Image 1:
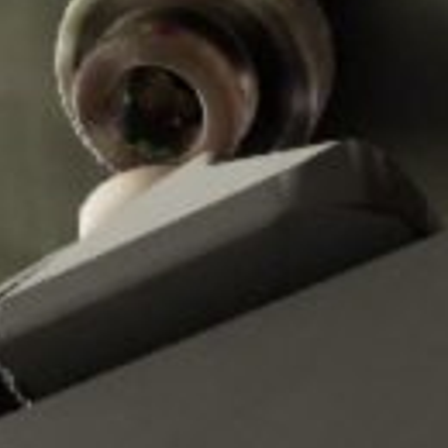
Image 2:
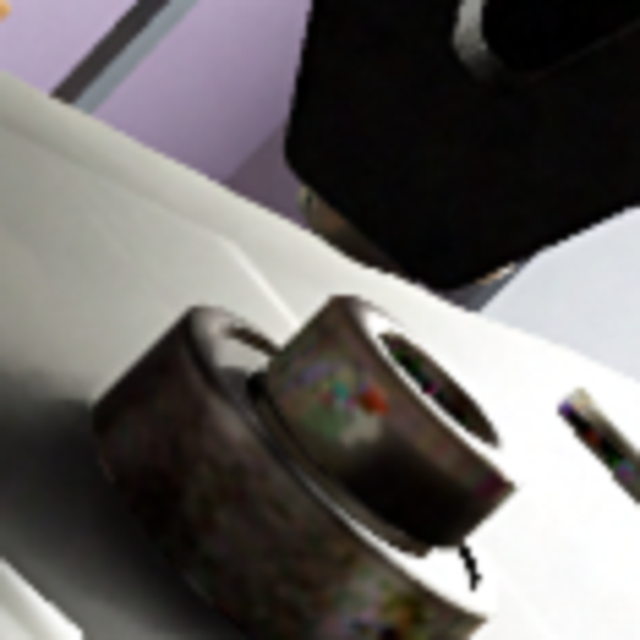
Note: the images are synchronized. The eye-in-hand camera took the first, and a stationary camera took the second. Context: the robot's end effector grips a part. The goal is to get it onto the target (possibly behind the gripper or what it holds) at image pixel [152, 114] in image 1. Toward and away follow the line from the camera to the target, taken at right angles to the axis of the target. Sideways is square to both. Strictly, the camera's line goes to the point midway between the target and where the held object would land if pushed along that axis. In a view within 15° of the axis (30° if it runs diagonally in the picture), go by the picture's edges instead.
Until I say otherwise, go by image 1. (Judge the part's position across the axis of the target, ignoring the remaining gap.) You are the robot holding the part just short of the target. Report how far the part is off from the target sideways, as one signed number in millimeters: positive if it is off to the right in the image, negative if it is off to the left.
+6.0 mm

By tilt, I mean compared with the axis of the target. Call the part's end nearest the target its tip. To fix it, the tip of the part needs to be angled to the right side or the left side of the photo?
It needs to be angled to the right side.

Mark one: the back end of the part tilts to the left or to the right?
right

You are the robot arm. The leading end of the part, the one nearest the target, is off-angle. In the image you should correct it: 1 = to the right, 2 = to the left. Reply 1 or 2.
1

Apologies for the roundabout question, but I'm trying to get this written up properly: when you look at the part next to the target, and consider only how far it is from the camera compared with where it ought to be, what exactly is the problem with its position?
It's too far from the camera

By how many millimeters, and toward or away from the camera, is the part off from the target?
7.0 mm away from the camera.

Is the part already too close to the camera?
No
